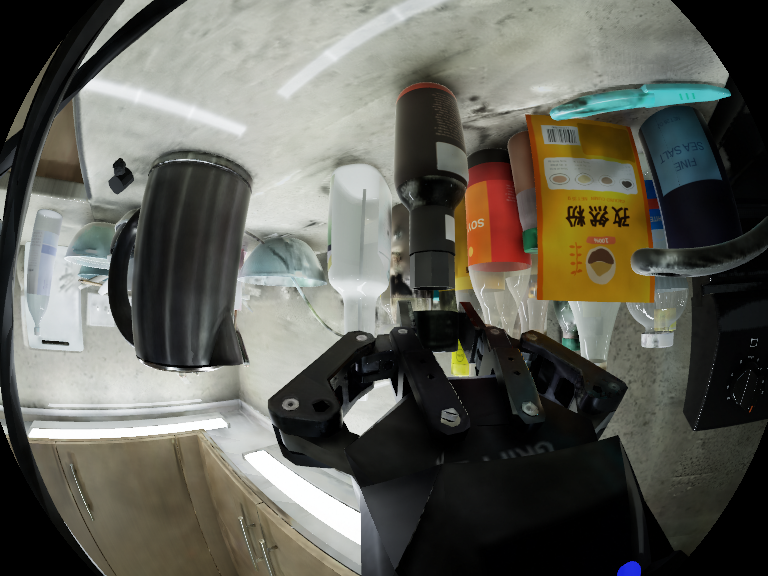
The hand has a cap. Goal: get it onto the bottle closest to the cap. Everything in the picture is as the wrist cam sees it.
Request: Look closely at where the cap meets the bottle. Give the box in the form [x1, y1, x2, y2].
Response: [380, 270, 480, 370]
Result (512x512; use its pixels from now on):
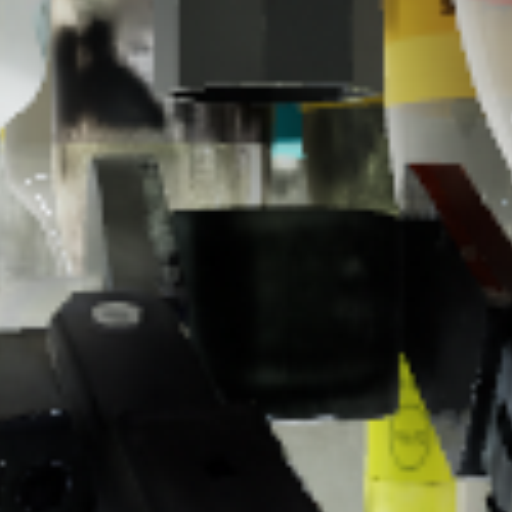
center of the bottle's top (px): [268, 94]
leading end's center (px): [267, 219]
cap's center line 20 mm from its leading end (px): [267, 382]
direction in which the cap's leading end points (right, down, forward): [0.01, -0.98, 0.18]
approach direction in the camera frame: [0.01, -1.00, 0.09]
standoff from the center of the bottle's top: 15.3 mm
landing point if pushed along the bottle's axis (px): [266, 95]
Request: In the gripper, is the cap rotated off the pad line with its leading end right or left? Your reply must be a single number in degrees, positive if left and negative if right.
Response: +1
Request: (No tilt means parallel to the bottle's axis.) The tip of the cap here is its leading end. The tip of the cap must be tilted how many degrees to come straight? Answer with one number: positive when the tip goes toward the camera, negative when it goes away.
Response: +5°
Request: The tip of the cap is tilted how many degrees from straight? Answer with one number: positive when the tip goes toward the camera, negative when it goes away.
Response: -5°
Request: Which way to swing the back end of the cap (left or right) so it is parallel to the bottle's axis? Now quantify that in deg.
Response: left, 1°
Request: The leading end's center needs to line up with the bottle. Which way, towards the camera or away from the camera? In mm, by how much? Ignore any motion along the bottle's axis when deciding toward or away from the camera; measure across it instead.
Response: Unclear from this view: probably between 21.0 mm towards and 8.0 mm away. A closer look or another angle would help.
